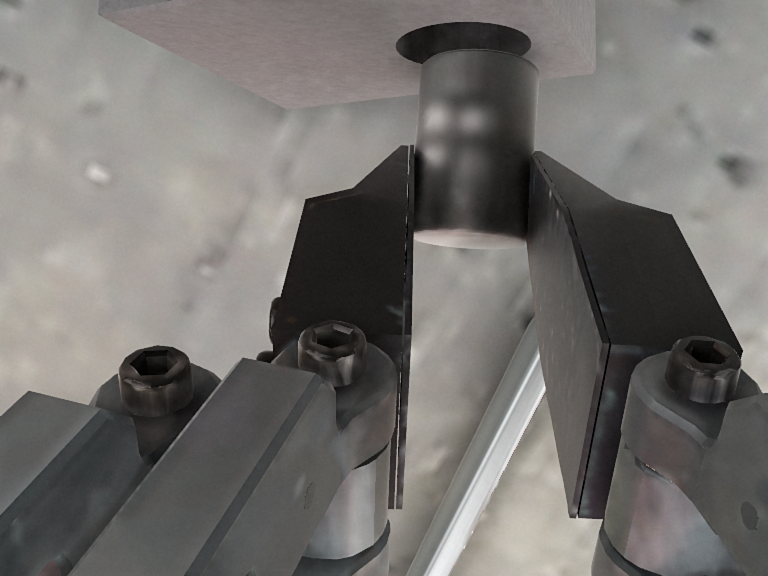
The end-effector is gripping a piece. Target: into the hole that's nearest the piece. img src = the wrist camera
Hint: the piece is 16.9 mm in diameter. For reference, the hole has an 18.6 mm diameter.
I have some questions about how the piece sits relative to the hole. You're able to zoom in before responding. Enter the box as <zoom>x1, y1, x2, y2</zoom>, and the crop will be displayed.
<zoom>260, 0, 630, 370</zoom>
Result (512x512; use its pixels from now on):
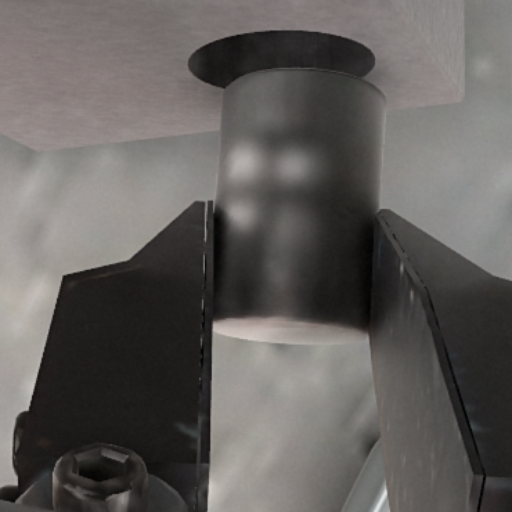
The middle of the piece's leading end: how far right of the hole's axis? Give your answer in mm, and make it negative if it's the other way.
2.4
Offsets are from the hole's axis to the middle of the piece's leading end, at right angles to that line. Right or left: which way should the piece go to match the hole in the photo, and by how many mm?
Left, 2.4 mm
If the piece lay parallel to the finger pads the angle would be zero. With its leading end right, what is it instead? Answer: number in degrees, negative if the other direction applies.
1.8
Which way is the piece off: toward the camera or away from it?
Away from the camera, 5.6 mm.
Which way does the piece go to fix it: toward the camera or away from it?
Toward the camera, 5.6 mm.
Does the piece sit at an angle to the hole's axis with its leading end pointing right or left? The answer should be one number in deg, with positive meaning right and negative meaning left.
3.6
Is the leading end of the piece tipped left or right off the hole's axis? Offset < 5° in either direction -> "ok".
ok
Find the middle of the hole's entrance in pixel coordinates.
(281, 64)
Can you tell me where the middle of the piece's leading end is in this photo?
(304, 94)
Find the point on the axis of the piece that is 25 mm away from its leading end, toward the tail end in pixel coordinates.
(287, 331)
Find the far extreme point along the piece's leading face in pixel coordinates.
(303, 119)
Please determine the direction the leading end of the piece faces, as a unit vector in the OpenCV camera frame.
[0.08, -0.99, 0.08]
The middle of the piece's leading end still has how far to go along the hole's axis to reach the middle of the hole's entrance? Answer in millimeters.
1.2 mm
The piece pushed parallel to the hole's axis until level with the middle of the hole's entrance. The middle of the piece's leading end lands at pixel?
(304, 82)
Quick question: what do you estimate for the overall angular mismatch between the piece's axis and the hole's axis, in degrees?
3.7°
